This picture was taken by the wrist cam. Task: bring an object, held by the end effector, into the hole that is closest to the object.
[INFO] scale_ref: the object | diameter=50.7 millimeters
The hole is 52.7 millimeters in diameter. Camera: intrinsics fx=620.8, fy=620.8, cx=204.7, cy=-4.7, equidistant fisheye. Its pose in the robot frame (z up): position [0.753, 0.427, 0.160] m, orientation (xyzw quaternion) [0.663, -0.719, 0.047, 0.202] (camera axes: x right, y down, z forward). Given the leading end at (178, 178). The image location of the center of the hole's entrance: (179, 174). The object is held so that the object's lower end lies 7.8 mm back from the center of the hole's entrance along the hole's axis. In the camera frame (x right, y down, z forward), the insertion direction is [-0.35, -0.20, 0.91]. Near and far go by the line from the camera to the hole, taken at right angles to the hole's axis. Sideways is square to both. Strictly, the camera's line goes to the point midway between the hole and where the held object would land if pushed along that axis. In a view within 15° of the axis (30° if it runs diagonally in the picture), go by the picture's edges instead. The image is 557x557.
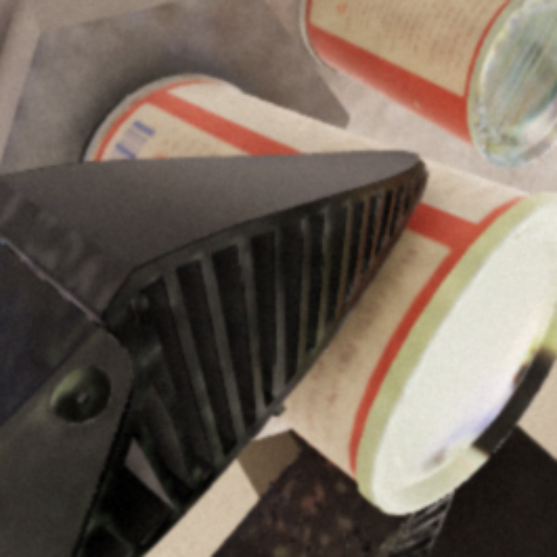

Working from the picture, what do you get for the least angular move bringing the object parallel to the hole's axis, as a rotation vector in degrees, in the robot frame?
[-12, -5, 0]
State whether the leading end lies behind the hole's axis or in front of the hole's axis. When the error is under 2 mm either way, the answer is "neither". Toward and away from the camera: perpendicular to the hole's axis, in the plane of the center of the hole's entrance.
In front
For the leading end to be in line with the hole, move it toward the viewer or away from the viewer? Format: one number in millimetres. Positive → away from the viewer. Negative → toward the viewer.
4.5
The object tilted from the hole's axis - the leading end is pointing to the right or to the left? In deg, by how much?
Left, 13°
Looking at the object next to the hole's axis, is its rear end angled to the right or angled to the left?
Right
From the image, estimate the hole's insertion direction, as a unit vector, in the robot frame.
[0.00, 0.00, -1.00]
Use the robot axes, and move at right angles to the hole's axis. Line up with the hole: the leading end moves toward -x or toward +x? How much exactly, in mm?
-x, 3.7 mm
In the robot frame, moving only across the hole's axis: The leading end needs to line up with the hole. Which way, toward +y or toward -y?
-y
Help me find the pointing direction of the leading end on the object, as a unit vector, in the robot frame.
[-0.08, 0.21, -0.98]
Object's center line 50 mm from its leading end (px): (322, 268)
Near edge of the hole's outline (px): (125, 95)
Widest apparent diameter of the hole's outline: 209 px
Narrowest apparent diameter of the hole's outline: 174 px
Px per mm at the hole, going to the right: 4.0
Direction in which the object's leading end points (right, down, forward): [-0.53, -0.09, 0.84]
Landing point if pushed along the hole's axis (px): (168, 163)
